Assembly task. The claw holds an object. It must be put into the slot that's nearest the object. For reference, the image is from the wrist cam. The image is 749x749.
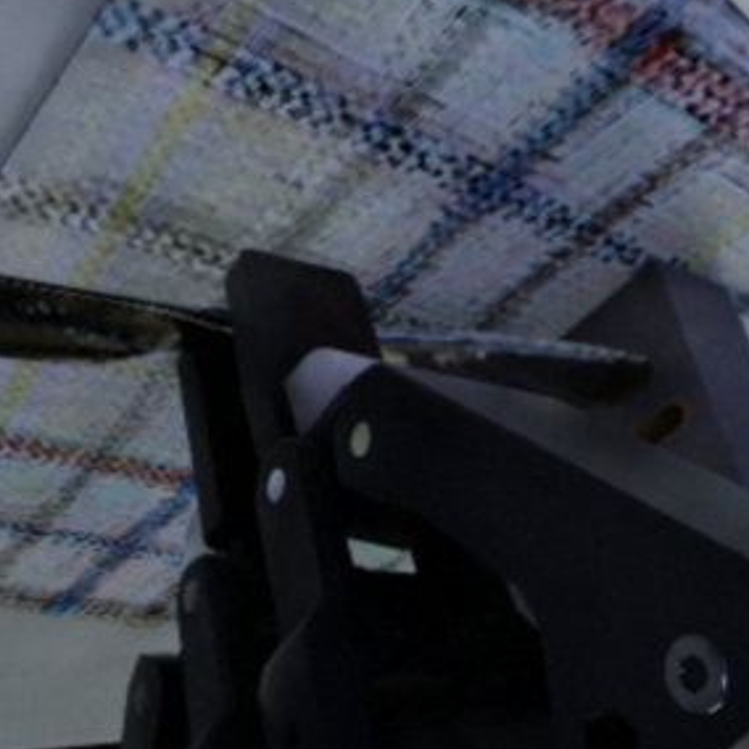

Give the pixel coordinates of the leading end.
(635, 386)
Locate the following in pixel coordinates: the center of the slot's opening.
(647, 434)
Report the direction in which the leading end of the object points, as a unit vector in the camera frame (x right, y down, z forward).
[0.78, 0.13, 0.62]
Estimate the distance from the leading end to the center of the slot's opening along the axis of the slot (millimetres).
1.9 mm
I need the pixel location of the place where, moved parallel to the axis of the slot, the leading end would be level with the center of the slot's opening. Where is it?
(640, 388)
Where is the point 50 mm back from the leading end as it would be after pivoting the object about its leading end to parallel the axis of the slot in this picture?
(458, 325)
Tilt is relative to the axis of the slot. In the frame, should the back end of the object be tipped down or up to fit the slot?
up
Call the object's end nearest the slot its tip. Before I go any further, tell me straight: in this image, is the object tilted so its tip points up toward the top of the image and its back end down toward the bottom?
Yes
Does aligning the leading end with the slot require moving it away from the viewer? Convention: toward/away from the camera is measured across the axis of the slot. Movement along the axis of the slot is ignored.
no
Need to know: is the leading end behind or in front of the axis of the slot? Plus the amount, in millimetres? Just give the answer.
behind, 6.2 mm
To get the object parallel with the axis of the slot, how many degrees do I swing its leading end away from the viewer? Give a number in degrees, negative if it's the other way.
-8
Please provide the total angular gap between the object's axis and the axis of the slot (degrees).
11°
